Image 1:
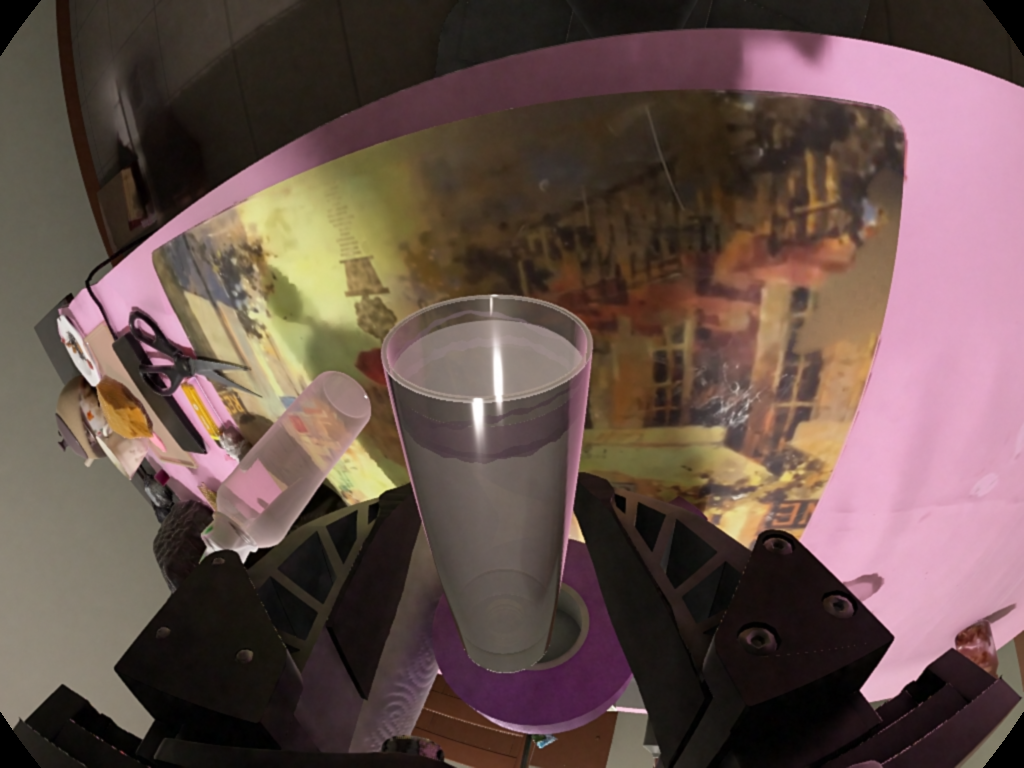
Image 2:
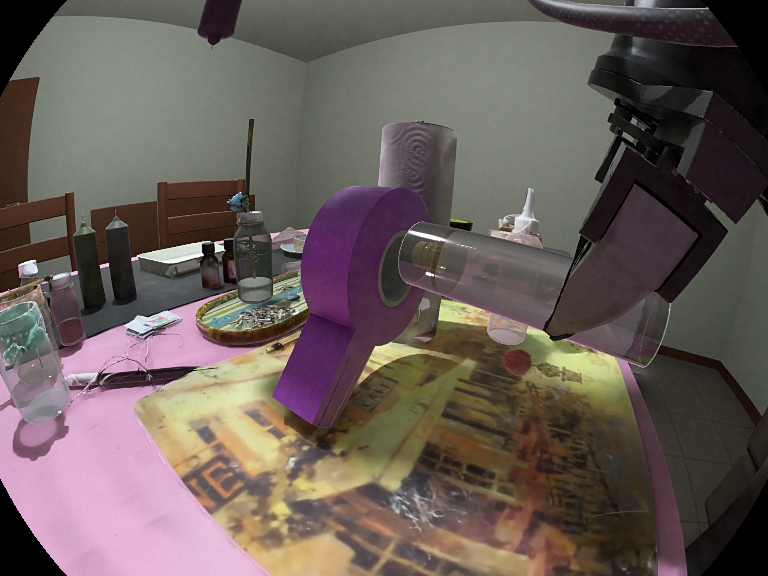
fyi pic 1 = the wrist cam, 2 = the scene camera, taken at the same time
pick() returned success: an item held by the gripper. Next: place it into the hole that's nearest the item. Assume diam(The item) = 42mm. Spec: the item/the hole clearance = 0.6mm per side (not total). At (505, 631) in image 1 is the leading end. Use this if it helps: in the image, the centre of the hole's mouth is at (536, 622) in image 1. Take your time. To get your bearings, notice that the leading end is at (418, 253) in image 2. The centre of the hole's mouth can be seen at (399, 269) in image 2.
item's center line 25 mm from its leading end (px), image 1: (504, 610)
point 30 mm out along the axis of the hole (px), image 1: (528, 596)
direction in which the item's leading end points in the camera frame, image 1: [0.01, 0.82, 0.58]
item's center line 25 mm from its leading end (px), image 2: (451, 262)
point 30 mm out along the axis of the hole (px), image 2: (443, 278)
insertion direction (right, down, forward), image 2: [-0.84, -0.22, 0.50]
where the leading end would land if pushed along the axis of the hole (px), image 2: (409, 251)
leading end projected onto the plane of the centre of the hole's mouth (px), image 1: (507, 635)

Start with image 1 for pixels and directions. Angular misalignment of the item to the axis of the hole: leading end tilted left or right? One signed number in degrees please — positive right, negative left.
-7.5

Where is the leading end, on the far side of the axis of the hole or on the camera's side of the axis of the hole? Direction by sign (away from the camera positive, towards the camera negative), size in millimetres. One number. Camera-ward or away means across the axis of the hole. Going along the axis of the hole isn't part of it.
-1.7

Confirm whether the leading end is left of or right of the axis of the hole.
left

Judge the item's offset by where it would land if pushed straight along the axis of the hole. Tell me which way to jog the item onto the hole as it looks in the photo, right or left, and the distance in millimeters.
Right, 15.0 millimeters
